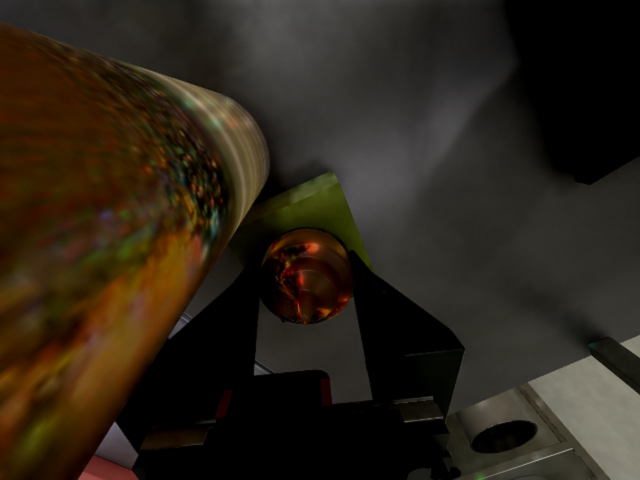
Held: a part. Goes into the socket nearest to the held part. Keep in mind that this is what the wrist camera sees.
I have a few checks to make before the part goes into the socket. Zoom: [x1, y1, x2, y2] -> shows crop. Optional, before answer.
[230, 120, 430, 320]
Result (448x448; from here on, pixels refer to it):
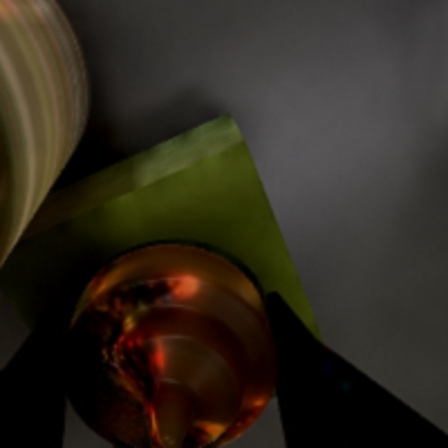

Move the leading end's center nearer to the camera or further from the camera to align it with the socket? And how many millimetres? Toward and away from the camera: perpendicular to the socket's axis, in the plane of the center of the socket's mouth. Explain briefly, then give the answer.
Leading end at (171, 334), socket at (175, 326)
Gap along the axis ≈ 4.5 mm
Pushed straight in, it lands at (171, 325)
Its miss has a component of 0.8 px nearer to the camera
Scale that way ≈ 2.75 px/mm
Offset = 0.8 / 2.75 = 0.3 mm
=> Further, 0.3 mm

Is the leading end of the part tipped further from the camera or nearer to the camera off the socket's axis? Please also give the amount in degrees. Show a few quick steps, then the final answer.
If it were straight, the part would be seen about 34° from end-on
It's seen about 30° from end-on
Its back end leans 34 - 30 = 4° nearer to the camera, so its leading end points further from the camera
=> Further, 4°

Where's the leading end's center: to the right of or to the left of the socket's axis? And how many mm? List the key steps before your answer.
Leading end at (171, 334), socket at (175, 326)
Gap along the axis ≈ 4.5 mm
Pushed straight in, it lands at (171, 325)
Its miss has a component of 3.9 px to the left
Scale that way ≈ 3.28 px/mm
Offset = 3.9 / 3.28 = 1.2 mm
=> Left, 1.2 mm

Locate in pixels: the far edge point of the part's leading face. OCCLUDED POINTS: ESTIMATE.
(172, 413)

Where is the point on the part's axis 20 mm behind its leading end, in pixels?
(170, 372)

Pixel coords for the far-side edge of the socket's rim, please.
(176, 400)

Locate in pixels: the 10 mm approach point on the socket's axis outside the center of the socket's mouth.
(175, 345)

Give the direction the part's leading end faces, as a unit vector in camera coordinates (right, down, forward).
[-0.05, -0.38, 0.92]
